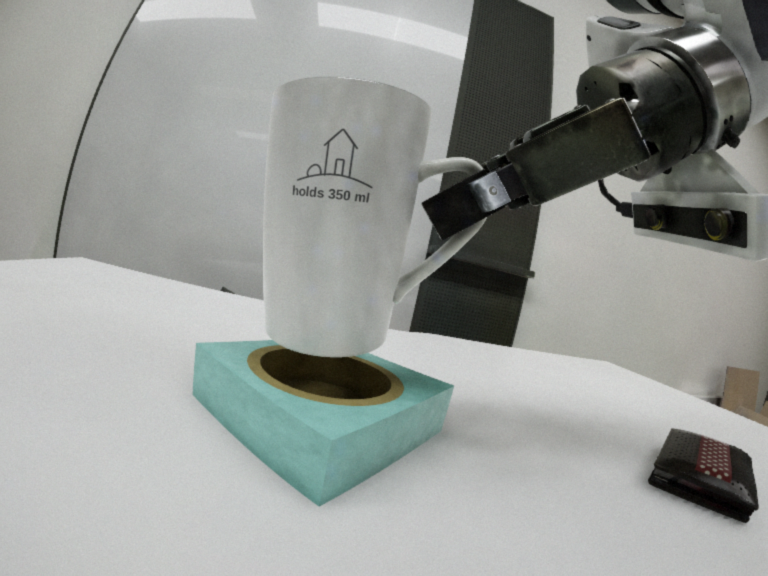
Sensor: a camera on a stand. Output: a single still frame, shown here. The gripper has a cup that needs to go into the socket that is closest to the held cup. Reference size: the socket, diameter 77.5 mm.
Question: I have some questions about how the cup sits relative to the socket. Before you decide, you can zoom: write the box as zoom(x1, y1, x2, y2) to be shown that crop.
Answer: zoom(200, 40, 650, 490)
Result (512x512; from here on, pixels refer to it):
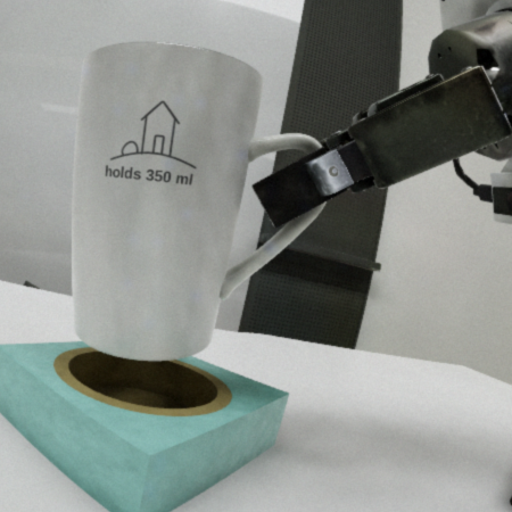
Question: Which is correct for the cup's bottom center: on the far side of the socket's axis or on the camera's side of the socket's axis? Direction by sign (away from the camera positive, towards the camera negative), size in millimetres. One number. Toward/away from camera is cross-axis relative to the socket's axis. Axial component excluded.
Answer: +3
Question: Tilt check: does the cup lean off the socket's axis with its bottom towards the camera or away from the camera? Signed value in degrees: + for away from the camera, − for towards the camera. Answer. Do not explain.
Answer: +10
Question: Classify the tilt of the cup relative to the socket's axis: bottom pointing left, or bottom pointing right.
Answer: Right
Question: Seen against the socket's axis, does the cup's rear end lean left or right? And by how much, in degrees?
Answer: Left, 6 degrees
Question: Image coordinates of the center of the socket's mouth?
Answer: (143, 375)
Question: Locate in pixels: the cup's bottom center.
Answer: (143, 330)
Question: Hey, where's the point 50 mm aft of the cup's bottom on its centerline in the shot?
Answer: (152, 232)
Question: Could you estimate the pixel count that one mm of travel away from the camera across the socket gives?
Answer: 0.6
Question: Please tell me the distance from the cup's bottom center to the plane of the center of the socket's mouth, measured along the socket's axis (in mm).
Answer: 23 mm
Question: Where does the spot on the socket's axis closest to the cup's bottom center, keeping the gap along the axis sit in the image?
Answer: (151, 333)
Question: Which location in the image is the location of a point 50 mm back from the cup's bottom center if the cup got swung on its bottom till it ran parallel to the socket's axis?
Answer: (163, 233)
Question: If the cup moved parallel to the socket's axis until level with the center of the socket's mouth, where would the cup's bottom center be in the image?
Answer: (135, 372)
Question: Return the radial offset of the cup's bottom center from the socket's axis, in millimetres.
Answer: 5 mm
